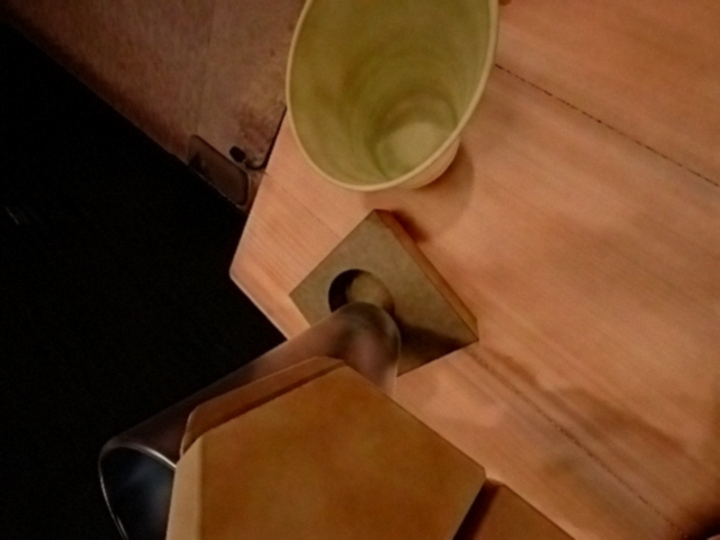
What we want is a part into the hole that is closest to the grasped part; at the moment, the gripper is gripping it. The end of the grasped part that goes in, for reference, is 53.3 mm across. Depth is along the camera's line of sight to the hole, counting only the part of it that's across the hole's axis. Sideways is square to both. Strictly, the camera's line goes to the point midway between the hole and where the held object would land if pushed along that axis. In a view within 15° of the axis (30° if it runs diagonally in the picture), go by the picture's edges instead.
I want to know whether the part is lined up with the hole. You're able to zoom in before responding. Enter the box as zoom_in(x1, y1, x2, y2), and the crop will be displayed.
zoom_in(320, 240, 500, 420)
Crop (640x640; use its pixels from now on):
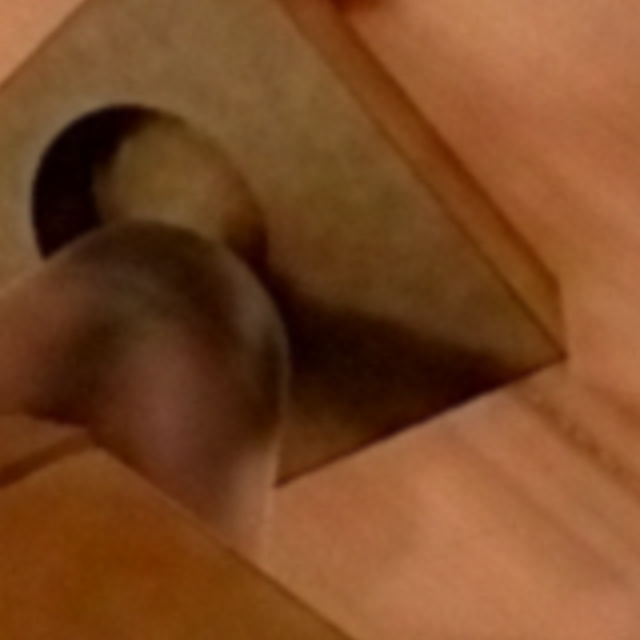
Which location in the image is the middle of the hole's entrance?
(141, 232)
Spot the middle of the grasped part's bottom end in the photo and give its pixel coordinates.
(163, 335)
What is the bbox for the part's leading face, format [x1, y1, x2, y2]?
[51, 217, 288, 446]
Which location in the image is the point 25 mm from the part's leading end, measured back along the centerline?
(112, 415)
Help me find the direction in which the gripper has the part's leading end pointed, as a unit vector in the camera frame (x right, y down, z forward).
[0.35, -0.23, 0.91]
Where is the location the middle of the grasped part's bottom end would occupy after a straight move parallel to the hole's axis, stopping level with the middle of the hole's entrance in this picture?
(201, 289)
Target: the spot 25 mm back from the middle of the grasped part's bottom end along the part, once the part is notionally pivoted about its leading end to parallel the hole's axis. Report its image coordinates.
(100, 412)
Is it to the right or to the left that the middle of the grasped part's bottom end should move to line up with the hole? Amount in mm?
left, 17.6 mm
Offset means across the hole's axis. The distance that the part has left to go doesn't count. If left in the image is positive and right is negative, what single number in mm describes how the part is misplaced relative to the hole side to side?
-17.6 mm
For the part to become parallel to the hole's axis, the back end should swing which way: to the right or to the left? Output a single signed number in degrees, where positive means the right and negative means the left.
-4
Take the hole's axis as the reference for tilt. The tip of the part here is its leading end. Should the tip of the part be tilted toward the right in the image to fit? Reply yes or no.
yes
